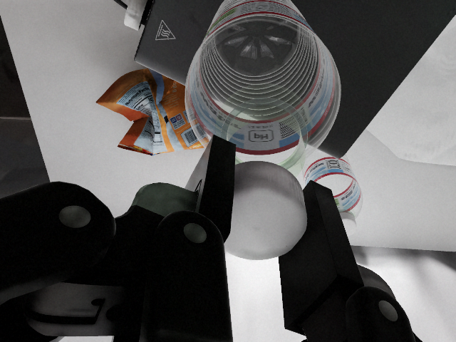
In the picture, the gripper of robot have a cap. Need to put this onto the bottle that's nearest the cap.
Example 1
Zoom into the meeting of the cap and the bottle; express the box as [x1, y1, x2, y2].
[140, 50, 350, 260]
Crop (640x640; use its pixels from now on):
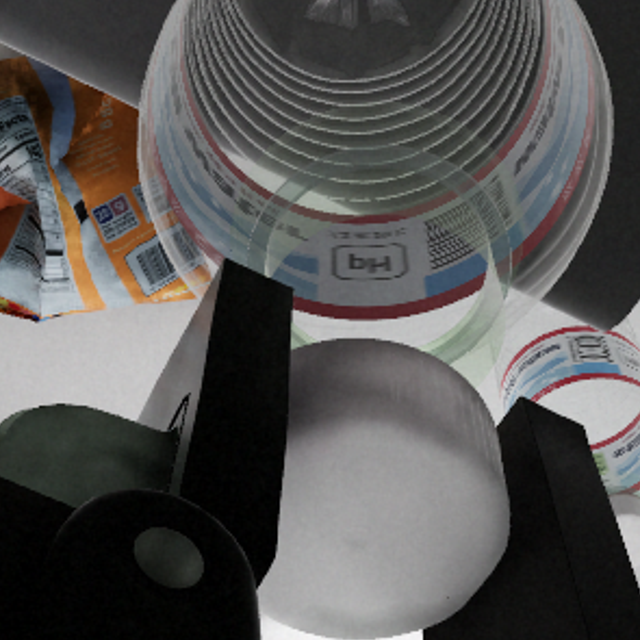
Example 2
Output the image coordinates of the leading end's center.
[354, 460]
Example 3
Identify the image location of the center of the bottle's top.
[377, 275]
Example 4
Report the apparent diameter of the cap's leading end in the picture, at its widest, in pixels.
287 px
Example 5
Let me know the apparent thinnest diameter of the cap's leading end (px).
228 px
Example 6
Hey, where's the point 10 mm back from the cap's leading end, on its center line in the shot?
[355, 529]
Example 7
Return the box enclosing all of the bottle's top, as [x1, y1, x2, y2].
[246, 149, 513, 386]
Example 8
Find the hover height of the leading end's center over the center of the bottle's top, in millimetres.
20 mm
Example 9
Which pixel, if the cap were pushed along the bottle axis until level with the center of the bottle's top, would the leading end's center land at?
[353, 351]
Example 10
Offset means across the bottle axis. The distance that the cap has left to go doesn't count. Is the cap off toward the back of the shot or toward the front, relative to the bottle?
Toward the back
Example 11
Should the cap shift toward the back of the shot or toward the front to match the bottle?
Toward the front
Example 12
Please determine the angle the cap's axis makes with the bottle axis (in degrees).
0 degrees
